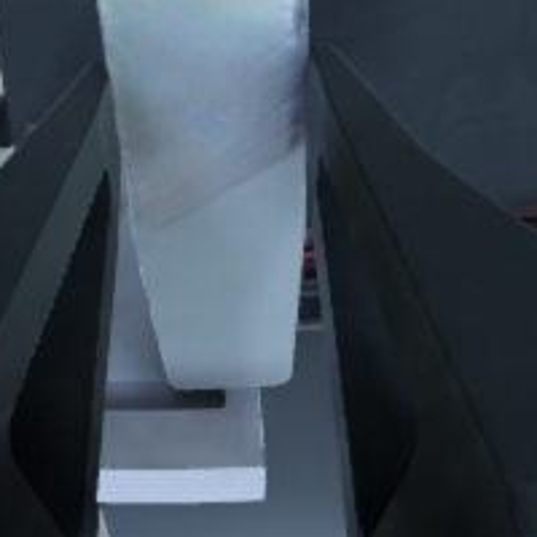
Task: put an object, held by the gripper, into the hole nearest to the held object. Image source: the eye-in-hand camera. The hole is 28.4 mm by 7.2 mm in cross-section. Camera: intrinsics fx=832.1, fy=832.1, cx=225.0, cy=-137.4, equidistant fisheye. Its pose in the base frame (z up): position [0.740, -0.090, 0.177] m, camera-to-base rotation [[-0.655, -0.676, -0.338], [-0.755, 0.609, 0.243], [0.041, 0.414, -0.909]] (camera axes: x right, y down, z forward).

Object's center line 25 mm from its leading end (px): (224, 323)

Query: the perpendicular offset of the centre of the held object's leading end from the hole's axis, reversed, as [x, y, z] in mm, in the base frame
[9.5, 11.3, 1.7]

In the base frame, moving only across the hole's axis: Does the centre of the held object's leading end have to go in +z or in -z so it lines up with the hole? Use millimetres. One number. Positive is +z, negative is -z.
2
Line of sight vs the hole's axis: 29.2°

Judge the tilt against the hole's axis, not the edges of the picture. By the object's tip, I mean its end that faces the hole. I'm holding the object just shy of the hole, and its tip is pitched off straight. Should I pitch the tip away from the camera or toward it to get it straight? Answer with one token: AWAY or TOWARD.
TOWARD

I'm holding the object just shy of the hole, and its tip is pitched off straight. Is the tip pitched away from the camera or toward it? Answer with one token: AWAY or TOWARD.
AWAY
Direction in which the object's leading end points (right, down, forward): [0.02, 0.89, 0.46]
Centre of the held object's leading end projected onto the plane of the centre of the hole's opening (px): (227, 386)

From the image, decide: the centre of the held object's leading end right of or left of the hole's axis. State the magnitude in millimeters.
15 mm right

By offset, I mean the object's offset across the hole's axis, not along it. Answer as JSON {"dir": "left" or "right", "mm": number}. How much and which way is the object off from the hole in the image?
{"dir": "right", "mm": 15}
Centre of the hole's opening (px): (156, 395)
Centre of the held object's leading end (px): (227, 382)
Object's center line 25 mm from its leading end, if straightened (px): (225, 317)
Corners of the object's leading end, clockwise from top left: (173, 374), (281, 371), (282, 387), (172, 391)

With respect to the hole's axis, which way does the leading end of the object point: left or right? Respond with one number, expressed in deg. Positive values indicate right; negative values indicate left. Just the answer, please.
0.6

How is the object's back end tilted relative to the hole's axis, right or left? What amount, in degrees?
0.6° left

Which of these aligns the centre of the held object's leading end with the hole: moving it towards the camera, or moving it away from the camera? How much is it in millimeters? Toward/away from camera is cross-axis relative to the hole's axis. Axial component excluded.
1 mm towards

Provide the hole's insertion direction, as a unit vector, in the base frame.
[-0.77, 0.64, 0.00]
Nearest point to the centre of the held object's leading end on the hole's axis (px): (155, 390)

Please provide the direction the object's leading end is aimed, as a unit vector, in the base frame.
[-0.77, 0.64, -0.05]
